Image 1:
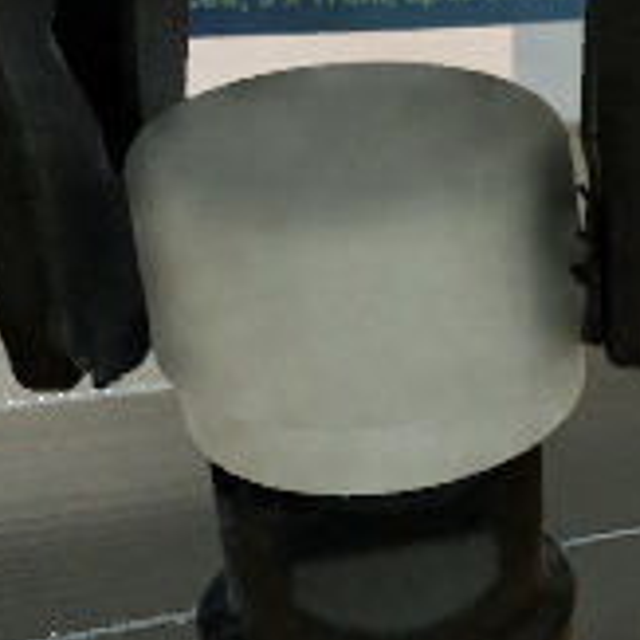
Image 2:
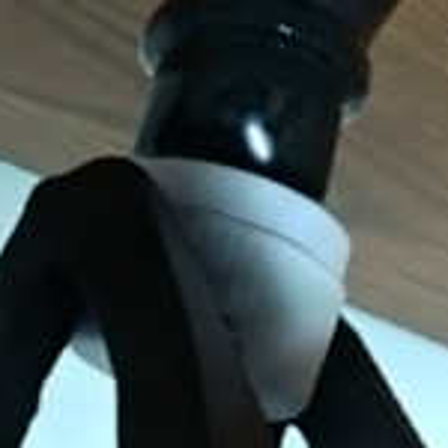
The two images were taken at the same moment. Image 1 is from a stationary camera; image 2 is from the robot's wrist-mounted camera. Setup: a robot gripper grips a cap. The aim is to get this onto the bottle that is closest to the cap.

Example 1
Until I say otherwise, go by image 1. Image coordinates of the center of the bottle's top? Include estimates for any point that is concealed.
[380, 436]

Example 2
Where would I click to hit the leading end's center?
[392, 387]

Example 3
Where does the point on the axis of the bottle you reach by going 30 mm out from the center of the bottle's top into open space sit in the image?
[349, 56]

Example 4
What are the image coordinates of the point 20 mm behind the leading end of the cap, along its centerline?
[354, 143]

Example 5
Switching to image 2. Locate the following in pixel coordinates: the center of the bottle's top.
[226, 185]

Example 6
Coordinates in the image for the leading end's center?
[233, 214]

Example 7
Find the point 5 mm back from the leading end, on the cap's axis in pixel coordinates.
[221, 252]

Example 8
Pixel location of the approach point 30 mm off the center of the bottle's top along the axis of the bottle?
[165, 425]

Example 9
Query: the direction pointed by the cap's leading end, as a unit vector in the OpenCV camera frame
[0.31, -0.89, 0.33]

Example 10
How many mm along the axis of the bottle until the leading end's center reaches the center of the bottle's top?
4 mm

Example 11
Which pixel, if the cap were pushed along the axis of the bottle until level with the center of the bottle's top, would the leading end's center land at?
[239, 187]

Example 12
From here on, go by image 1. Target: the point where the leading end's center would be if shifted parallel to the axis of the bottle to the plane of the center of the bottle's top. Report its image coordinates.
[395, 426]

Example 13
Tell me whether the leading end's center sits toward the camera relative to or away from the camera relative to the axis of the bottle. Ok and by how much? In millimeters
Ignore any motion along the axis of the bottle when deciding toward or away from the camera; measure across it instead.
Away, 1 mm

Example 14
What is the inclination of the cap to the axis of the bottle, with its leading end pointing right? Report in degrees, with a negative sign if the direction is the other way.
4

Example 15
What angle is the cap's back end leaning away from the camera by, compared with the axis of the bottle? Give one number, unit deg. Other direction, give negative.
-1

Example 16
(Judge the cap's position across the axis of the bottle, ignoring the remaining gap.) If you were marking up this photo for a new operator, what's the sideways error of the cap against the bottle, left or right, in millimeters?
Right, 1 mm

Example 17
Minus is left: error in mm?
1 mm

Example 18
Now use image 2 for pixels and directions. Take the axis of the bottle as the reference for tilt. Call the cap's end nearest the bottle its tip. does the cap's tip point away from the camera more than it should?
yes
